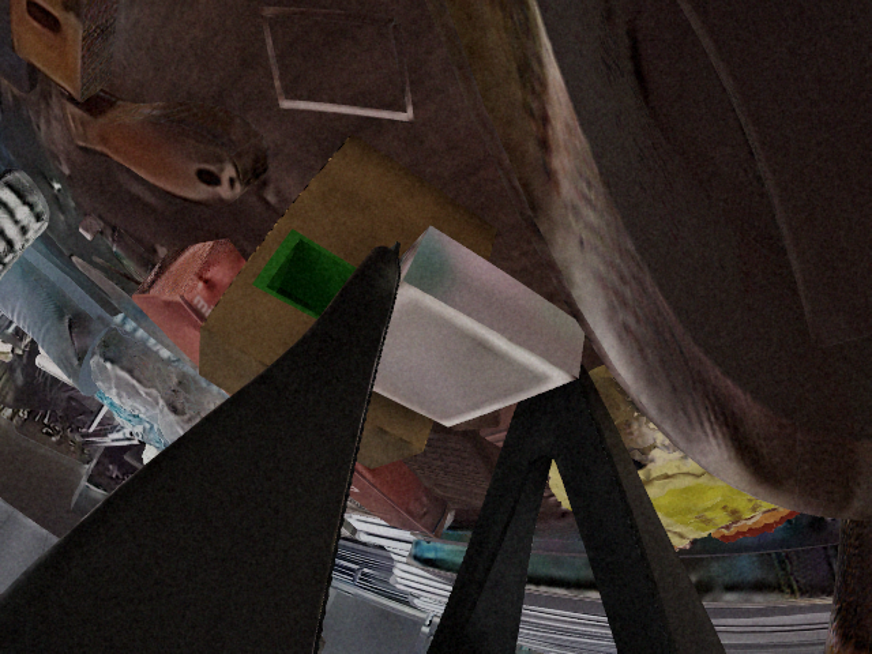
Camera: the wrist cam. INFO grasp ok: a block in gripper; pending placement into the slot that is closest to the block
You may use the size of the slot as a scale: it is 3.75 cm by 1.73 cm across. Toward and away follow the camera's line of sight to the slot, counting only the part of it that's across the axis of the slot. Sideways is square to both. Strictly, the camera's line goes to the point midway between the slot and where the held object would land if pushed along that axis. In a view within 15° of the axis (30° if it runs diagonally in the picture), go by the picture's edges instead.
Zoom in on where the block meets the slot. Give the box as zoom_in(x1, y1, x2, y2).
zoom_in(230, 150, 660, 580)
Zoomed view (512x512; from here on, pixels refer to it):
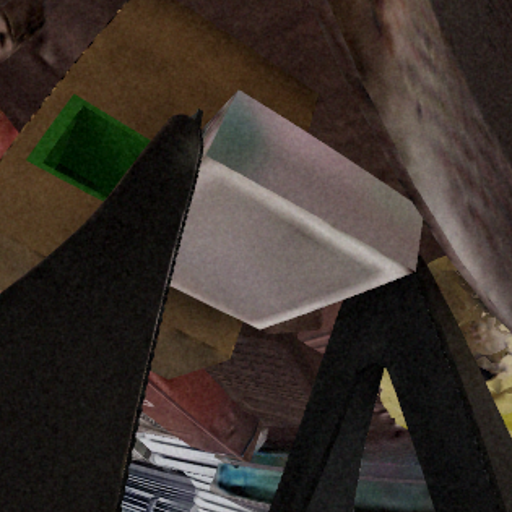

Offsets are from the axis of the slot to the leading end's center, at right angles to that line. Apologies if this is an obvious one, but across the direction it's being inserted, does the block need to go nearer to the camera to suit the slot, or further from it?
further

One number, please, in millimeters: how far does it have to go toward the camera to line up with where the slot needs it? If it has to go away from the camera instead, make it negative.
-5.8 mm

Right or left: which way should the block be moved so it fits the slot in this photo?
left

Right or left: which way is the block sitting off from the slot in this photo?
right

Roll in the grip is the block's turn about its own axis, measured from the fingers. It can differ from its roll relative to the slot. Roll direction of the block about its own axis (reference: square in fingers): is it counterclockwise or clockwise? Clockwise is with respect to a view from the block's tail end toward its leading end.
clockwise

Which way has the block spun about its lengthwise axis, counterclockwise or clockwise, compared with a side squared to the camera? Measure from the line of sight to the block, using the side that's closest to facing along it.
counterclockwise

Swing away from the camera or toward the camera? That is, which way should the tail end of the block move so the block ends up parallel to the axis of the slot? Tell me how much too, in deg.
away, 1 deg

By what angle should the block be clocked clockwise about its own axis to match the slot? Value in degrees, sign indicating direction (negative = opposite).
-1

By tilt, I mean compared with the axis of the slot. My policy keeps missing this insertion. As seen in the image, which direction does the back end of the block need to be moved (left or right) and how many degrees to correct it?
Left, 2 degrees

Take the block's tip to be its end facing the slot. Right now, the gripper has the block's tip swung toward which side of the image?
Left

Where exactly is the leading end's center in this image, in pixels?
[198, 268]

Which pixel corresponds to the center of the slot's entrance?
[139, 178]

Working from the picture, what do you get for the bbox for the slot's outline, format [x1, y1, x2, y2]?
[45, 109, 226, 242]

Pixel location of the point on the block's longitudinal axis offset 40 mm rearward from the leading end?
[314, 193]

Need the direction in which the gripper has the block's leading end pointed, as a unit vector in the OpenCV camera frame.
[-0.49, 0.36, 0.79]

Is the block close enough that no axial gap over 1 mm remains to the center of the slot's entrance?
yes

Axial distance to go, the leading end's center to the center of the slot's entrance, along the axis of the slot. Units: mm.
0.0 mm

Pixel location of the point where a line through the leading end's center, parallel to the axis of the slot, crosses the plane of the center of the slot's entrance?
[198, 268]
